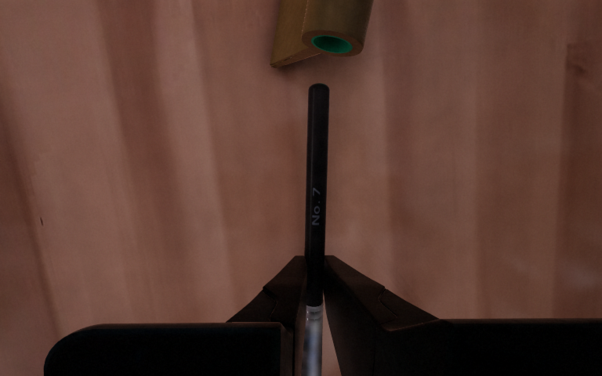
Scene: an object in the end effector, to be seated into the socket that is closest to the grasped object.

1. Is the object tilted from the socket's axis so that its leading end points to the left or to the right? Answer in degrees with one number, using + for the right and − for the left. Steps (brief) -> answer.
Leading end at [319, 83]
50 mm back along its center line: [315, 226]
If it were straight, that would be at [290, 226]
The difference has a component of 24.6 px to the right
At about 2.75 px/mm, that's 24.6 / 2.75 = 8.9 mm
Its back end leans asin(8.9 / 50) = 10° that way, so its leading end points to the left
=> -10

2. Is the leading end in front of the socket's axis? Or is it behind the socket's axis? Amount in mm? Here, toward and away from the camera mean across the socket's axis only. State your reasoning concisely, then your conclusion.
Leading end at [319, 83], socket at [331, 44]
Gap along the axis ≈ 12.3 mm
Pushed straight in, it lands at [326, 44]
Its miss has a component of 0.2 px away from the viewer
Scale that way ≈ 1.21 px/mm
Offset = 0.2 / 1.21 = 0.2 mm
=> Behind, 0.2 mm

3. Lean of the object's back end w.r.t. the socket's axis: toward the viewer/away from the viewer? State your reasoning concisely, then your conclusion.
If it were straight, the object would be seen about 77° from end-on
It's seen about 81° from end-on
Its back end leans 81 - 77 = 4° away from the viewer, so its leading end points toward the viewer
=> Away
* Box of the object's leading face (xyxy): [308, 81, 329, 84]
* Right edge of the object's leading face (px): [329, 83]
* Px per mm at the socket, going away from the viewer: 1.2
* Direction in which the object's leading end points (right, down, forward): [0.01, -0.98, -0.22]
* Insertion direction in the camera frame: [0.19, -0.97, -0.15]
